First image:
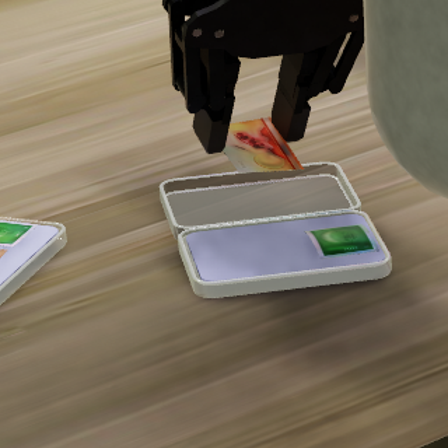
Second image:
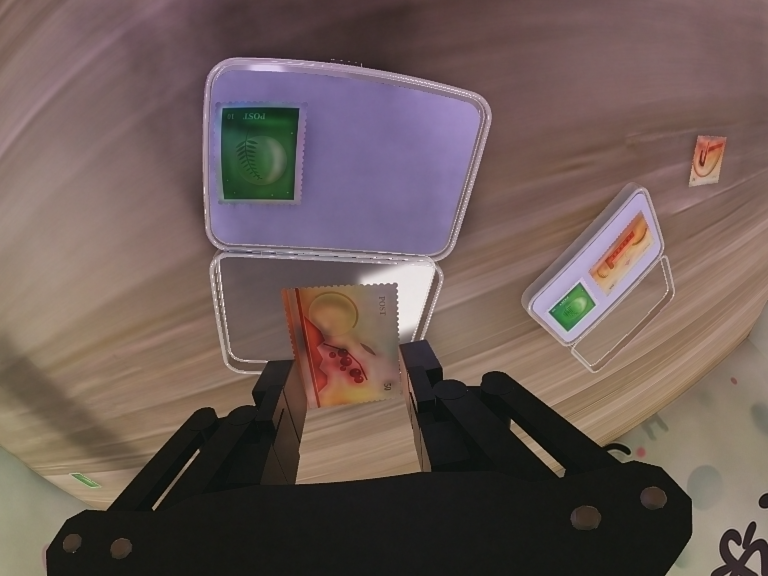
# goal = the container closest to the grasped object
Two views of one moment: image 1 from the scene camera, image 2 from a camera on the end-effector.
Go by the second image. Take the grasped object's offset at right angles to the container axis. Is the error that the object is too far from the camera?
Yes

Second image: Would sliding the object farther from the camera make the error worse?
Yes

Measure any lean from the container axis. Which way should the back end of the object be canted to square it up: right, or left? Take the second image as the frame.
It should be canted right.

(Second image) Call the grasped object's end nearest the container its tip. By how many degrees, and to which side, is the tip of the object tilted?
5° to the right

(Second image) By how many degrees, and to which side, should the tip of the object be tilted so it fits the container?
5° to the left

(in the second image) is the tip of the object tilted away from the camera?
yes
